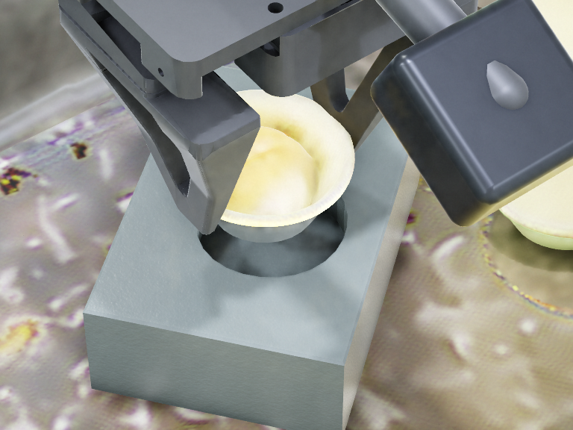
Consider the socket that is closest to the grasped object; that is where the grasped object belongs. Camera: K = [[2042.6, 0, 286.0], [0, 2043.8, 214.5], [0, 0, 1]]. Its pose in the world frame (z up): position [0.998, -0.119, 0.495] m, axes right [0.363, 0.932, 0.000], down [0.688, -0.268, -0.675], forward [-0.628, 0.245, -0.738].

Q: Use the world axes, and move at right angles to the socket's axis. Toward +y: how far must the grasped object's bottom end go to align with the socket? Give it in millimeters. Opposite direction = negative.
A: 0.6
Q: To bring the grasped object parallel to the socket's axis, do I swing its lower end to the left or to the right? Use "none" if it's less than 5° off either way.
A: none
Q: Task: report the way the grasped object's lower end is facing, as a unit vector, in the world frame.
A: [-0.02, -0.01, -1.00]
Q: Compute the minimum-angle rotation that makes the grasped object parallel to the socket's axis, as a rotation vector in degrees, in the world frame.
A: [1, -1, 0]
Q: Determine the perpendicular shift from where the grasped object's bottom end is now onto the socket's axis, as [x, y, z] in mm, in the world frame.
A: [4.7, 0.6, 0.0]
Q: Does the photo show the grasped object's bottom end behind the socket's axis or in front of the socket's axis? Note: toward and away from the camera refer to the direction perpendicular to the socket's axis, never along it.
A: Behind
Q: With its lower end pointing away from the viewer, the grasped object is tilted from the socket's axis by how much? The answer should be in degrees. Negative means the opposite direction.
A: 0.8
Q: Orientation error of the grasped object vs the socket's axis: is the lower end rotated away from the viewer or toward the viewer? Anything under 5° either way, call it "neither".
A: neither
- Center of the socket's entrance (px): (270, 218)
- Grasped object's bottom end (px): (263, 203)
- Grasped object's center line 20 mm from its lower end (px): (264, 158)
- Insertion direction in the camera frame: [0.00, 0.67, 0.74]
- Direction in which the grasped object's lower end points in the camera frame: [-0.02, 0.66, 0.75]
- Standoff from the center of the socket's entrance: 2.3 mm
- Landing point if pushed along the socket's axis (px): (263, 208)
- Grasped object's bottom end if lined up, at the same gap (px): (270, 213)
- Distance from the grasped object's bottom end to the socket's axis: 4.7 mm
